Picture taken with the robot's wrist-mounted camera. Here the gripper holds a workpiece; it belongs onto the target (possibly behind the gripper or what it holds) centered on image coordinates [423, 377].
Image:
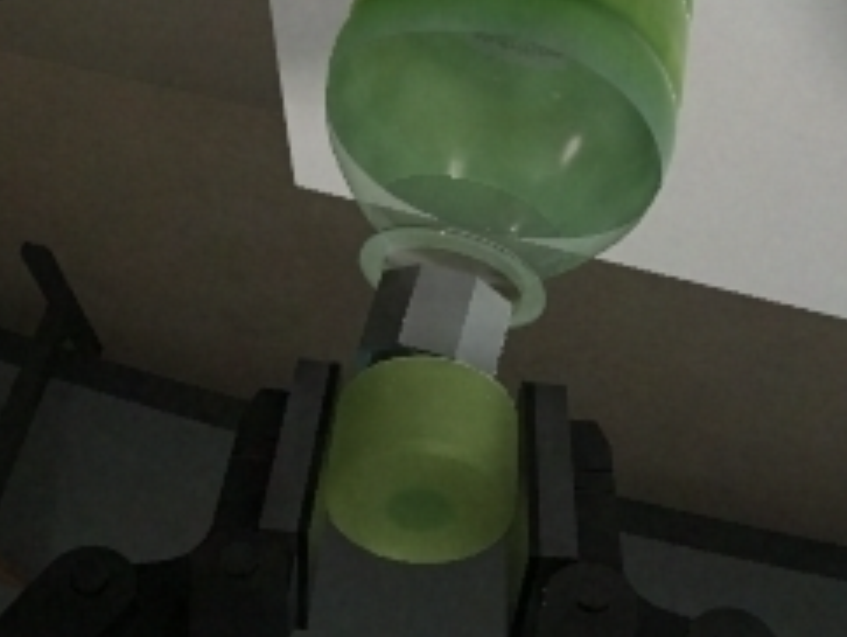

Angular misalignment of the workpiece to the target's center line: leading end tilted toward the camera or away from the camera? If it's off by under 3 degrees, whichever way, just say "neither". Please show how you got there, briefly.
If it were straight, the workpiece would be seen about 70° from end-on
It's seen about 47° from end-on
Its rear end leans 70 - 47 = 23° toward the camera, so its leading end points away from the camera
Final answer: Away
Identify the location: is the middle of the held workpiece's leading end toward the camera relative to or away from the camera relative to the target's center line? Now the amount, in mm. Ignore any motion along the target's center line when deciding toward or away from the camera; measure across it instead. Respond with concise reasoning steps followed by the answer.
Leading end at (425, 422), target at (423, 377)
Gap along the axis ≈ 8.3 mm
Pushed straight on, it lands at (439, 376)
Its miss has a component of 5.9 px toward the camera
Scale that way ≈ 2.31 px/mm
Offset = 5.9 / 2.31 = 2.6 mm
Final answer: Toward, 2.6 mm
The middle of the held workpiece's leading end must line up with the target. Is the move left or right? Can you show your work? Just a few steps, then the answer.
Leading end at (425, 422), target at (423, 377)
Gap along the axis ≈ 8.3 mm
Pushed straight on, it lands at (439, 376)
Its miss has a component of 15.0 px right
Scale that way ≈ 6.17 px/mm
Offset = 15.0 / 6.17 = 2.4 mm
Final answer: Left
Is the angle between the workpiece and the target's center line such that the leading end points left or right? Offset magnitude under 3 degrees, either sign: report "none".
Left
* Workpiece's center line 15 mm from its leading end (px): (420, 495)
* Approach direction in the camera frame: [0.25, -0.83, 0.49]
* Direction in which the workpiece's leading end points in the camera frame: [0.04, -0.60, 0.80]
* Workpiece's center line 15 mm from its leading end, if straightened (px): (400, 510)
